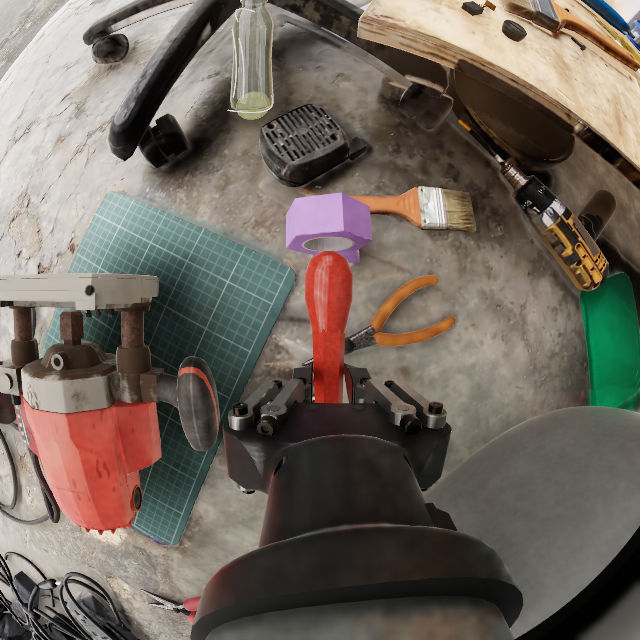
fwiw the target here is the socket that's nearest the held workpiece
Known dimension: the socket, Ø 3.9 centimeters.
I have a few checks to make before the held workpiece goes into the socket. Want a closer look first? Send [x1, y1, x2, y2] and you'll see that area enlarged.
[270, 170, 570, 470]
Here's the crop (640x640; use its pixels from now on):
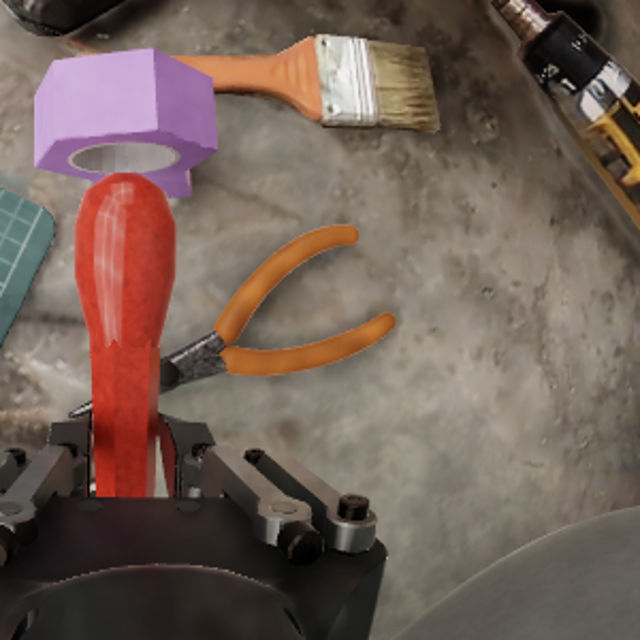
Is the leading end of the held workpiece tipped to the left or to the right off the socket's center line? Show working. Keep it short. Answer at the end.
Leading end at (124, 177)
50 mm back along its center line: (125, 324)
If it were straight, that would be at (129, 324)
The difference has a component of 4.4 px to the left
At about 3.01 px/mm, that's 4.4 / 3.01 = 1.5 mm
Its back end leans asin(1.5 / 50) = 2° that way, so its leading end points to the right
=> right
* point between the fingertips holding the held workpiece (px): (124, 418)
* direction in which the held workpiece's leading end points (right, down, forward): [0.00, -1.00, 0.04]
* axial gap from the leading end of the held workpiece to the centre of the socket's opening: 13.6 mm
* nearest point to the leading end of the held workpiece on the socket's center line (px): (125, 193)
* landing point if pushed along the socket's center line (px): (123, 140)
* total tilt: 2°
